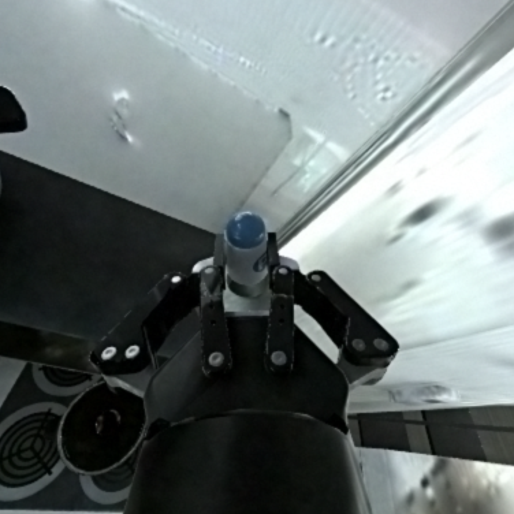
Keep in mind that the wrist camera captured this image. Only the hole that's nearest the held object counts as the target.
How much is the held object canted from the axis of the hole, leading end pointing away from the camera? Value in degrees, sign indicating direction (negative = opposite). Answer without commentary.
+6
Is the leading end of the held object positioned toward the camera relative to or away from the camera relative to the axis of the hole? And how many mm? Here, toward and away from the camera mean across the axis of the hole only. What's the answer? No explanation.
away, 6.8 mm
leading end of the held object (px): (247, 267)
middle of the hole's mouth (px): (247, 278)
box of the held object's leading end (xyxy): [227, 250, 268, 285]
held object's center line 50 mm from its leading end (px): (245, 228)
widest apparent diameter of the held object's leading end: 41 px
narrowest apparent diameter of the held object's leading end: 35 px
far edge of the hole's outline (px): (247, 261)
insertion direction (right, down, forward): [-0.01, 0.69, 0.72]
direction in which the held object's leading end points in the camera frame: [0.00, 0.62, 0.79]
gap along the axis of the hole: 6.3 mm
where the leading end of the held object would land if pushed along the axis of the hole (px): (247, 272)
